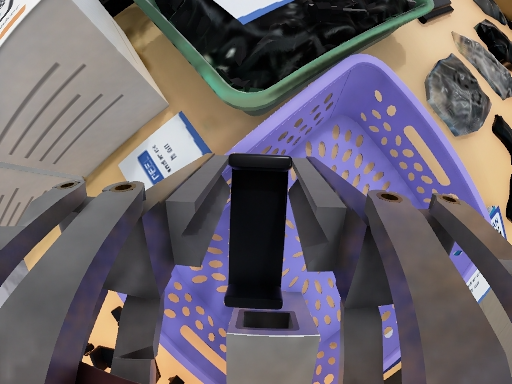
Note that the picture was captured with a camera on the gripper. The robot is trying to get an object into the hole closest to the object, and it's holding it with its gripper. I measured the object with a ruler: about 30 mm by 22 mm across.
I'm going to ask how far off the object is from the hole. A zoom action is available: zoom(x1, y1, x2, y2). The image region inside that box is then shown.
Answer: zoom(90, 74, 400, 384)
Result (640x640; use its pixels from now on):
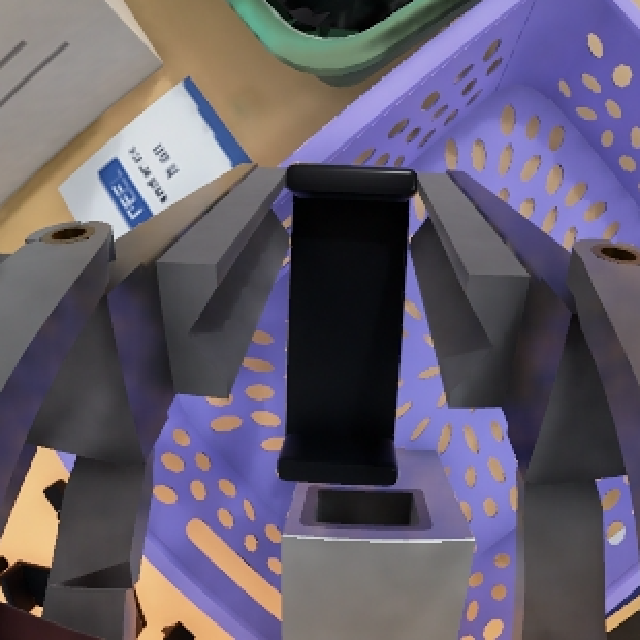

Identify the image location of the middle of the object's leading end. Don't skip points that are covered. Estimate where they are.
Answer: [337, 467]

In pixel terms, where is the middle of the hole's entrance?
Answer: [366, 507]

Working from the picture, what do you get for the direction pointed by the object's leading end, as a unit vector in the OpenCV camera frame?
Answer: [-0.05, 1.00, 0.03]

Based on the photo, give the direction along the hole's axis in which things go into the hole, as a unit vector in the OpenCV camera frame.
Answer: [-0.04, 1.00, -0.05]

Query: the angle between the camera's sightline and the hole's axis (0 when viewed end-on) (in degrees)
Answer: 62.3°

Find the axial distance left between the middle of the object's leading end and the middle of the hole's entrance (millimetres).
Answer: 19.6 mm

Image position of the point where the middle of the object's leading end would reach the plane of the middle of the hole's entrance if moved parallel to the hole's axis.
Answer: [335, 530]

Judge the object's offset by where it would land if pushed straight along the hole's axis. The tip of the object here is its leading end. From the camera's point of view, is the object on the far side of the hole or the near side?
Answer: The near side

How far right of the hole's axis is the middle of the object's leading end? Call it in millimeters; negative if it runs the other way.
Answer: -8.4

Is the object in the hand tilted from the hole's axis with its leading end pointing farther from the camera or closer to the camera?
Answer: farther

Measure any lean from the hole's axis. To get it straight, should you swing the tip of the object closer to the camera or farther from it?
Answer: closer

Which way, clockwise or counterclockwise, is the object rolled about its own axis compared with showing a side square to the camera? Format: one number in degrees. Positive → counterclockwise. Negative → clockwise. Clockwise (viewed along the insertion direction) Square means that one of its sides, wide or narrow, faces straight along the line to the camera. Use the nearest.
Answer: -0.2

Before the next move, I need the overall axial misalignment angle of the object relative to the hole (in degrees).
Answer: 4.7°
